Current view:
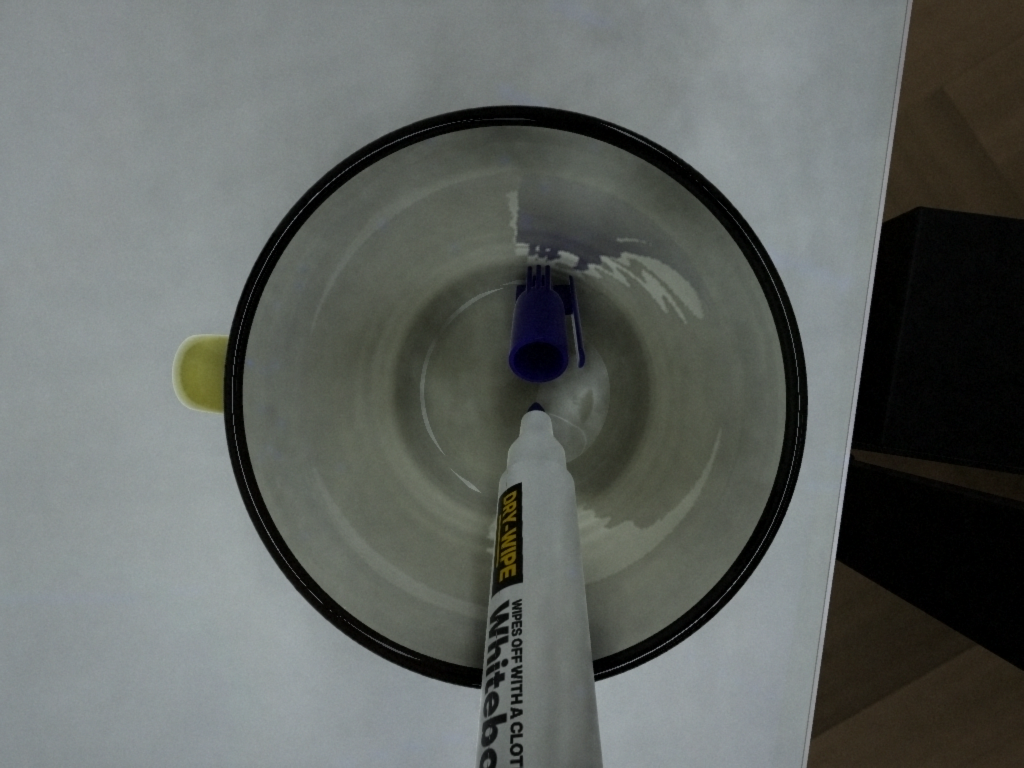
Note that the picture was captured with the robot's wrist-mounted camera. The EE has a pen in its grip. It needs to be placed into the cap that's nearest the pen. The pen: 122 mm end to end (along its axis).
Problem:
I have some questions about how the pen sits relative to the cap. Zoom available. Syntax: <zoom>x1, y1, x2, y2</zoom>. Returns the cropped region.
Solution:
<zoom>430, 300, 630, 500</zoom>
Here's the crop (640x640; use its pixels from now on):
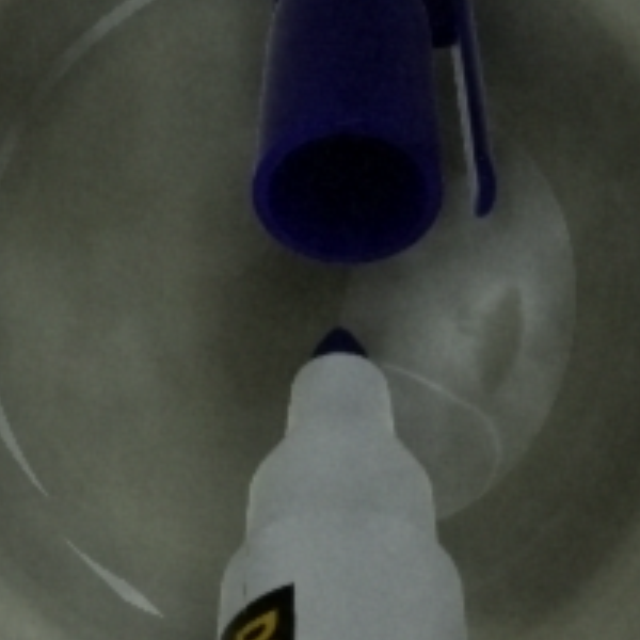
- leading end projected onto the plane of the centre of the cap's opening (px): (341, 242)
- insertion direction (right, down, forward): [0.05, -0.69, 0.72]
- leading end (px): (339, 334)
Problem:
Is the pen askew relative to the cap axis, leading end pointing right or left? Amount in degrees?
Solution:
left, 1°
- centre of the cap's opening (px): (347, 197)
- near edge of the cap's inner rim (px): (348, 133)
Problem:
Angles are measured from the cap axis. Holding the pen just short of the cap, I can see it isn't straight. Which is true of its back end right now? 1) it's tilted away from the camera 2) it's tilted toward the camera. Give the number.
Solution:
2
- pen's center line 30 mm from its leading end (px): (341, 615)
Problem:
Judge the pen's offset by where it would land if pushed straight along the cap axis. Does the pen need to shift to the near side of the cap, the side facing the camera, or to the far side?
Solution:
near
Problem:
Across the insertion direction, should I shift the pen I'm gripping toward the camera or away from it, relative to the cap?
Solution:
I should shift it toward the camera.
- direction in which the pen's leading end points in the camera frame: [0.04, -0.54, 0.84]
